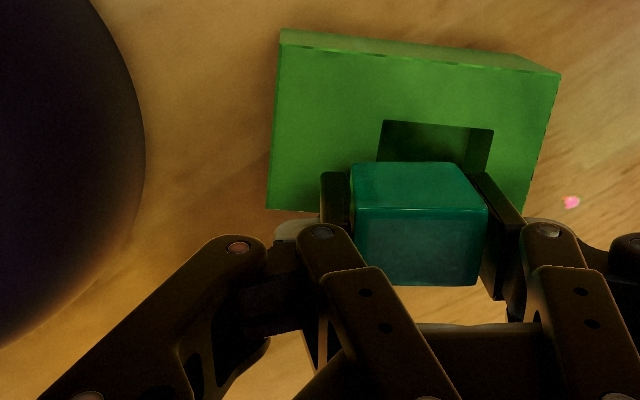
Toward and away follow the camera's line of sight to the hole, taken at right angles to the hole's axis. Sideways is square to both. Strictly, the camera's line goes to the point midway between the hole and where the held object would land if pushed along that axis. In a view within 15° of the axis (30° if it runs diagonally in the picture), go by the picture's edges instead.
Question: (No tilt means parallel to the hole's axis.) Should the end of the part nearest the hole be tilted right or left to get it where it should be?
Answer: left
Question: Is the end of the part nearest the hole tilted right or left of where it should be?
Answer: right
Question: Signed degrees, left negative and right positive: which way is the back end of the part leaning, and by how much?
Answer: -3°
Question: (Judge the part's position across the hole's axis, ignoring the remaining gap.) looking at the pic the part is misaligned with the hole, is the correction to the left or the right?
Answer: to the right
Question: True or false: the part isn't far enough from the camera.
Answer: False
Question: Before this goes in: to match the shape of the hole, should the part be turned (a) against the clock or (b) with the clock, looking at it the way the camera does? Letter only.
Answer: b
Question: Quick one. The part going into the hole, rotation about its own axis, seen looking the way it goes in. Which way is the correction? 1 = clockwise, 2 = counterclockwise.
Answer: 1
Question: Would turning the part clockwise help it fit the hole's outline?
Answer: Yes.
